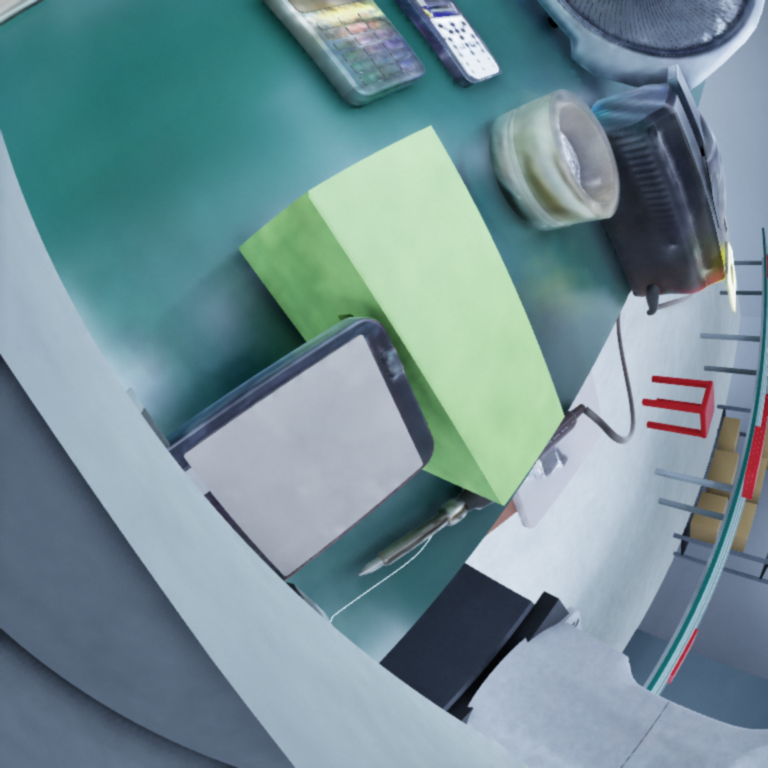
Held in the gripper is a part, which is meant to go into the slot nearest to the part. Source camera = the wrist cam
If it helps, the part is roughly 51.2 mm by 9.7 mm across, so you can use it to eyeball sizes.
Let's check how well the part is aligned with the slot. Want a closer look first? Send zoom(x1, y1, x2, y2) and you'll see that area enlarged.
zoom(210, 230, 650, 670)
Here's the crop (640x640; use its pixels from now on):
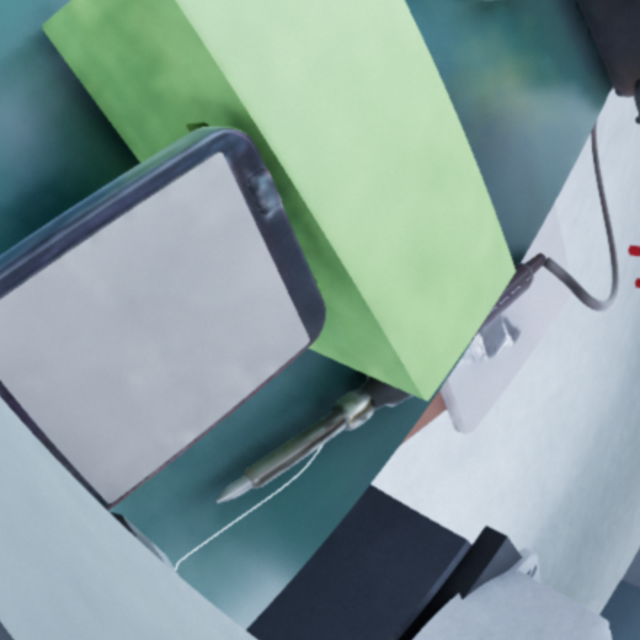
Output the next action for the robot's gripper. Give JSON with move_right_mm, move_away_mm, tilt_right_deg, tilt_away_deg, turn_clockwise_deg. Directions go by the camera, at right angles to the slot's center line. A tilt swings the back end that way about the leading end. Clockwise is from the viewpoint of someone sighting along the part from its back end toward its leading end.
{"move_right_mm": -5.2, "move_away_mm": 15.5, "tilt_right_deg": 8, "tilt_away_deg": 3, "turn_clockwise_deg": -1}
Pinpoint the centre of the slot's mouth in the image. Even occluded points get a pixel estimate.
(262, 219)
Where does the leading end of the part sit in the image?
(285, 231)
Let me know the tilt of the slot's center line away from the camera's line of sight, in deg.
69.0°
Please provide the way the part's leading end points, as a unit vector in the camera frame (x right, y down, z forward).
[0.74, -0.54, 0.39]
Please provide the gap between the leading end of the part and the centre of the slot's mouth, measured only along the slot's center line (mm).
4.5 mm
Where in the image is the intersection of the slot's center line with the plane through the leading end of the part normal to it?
(249, 233)
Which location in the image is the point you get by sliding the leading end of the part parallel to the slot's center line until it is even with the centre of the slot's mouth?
(300, 216)
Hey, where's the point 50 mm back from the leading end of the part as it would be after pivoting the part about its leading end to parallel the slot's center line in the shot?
(99, 426)
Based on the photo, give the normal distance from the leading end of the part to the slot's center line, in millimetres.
16.3 mm
